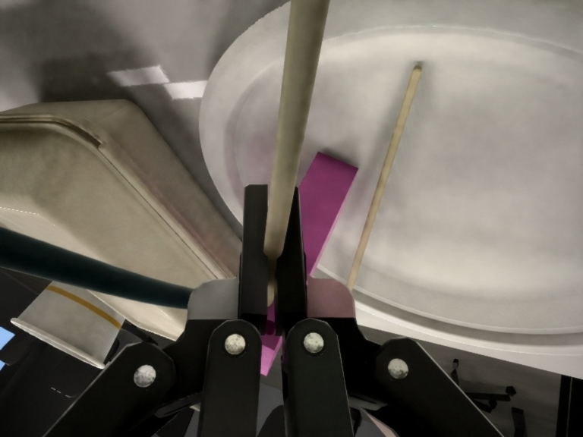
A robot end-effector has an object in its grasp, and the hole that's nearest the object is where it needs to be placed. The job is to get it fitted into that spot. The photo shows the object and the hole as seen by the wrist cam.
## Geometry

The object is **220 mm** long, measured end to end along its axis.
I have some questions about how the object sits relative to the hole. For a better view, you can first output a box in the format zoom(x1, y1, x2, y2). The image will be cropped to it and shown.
zoom(220, 260, 320, 360)
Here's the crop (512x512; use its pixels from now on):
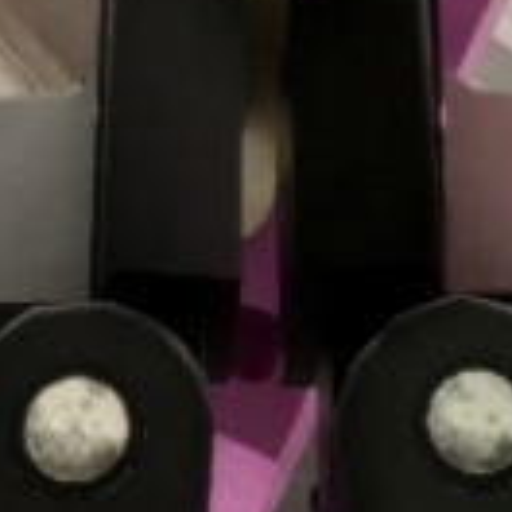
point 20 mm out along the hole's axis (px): (266, 260)
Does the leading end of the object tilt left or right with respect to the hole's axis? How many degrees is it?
0 degrees
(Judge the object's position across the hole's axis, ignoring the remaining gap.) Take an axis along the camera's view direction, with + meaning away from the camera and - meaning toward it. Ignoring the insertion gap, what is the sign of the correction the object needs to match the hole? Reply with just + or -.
-
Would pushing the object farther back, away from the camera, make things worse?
Yes
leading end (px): (233, 201)
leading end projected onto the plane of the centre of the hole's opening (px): (217, 302)
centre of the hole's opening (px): (248, 343)
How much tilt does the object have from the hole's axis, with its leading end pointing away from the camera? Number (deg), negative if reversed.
1
